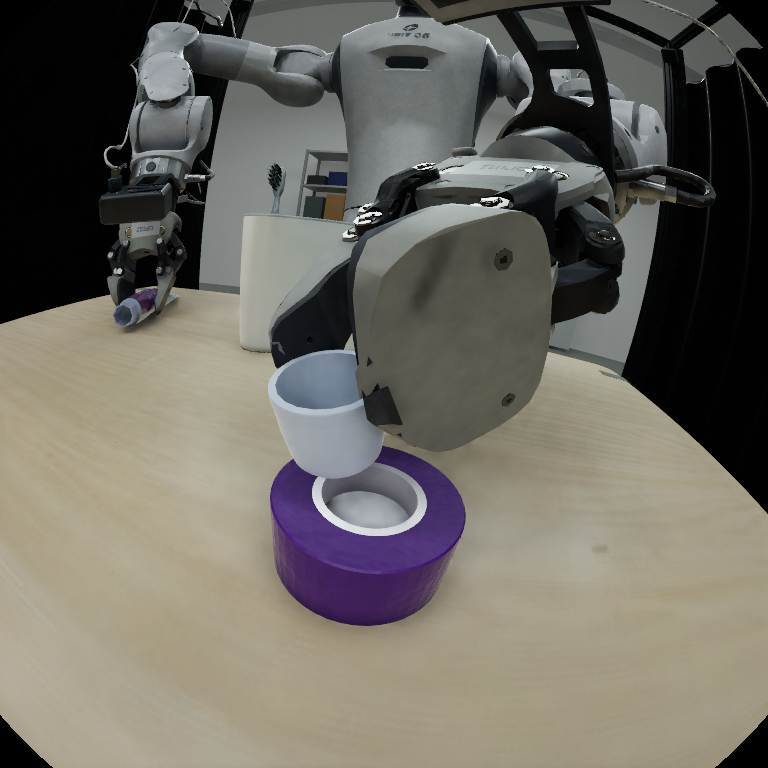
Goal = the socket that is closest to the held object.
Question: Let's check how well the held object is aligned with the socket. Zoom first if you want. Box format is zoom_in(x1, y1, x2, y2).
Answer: zoom_in(170, 360, 440, 630)
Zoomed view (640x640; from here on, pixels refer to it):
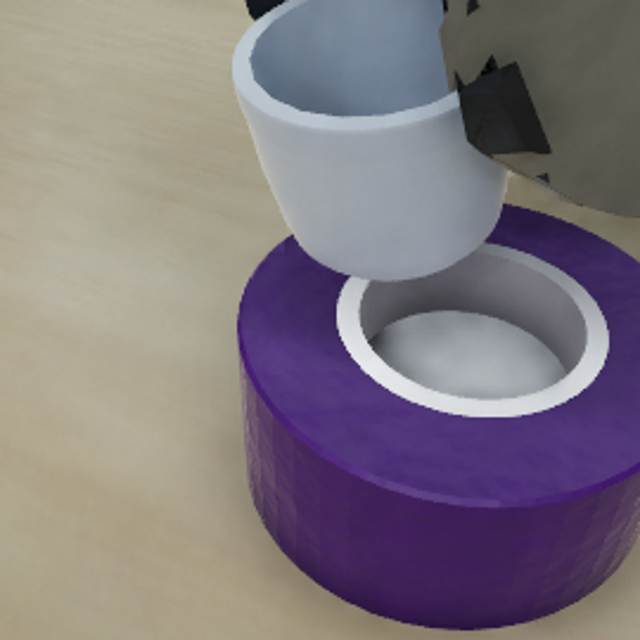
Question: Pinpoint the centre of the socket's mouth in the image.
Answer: [474, 318]
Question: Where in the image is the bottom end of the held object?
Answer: [396, 207]
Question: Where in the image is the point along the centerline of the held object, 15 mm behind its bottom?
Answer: [381, 103]
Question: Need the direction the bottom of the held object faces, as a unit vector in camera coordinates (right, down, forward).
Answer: [0.02, 0.84, 0.54]
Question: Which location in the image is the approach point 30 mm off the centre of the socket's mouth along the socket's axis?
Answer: [510, 100]
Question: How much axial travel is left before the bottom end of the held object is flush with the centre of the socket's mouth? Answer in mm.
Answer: 14 mm
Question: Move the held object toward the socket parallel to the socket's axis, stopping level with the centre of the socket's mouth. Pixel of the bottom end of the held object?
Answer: [387, 297]
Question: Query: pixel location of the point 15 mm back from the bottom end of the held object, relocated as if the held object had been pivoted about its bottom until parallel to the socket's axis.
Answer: [408, 92]
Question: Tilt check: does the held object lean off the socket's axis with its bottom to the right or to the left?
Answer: right
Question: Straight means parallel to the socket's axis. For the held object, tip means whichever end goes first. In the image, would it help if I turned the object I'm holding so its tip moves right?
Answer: No
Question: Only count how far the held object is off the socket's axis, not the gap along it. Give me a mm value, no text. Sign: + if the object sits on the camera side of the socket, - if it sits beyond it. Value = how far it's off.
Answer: -2
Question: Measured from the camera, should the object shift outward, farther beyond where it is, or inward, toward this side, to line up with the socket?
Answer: Inward
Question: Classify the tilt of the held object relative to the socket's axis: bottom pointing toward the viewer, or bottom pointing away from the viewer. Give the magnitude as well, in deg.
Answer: 11° away
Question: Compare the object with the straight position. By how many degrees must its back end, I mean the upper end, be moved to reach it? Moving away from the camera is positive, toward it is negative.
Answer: +11°
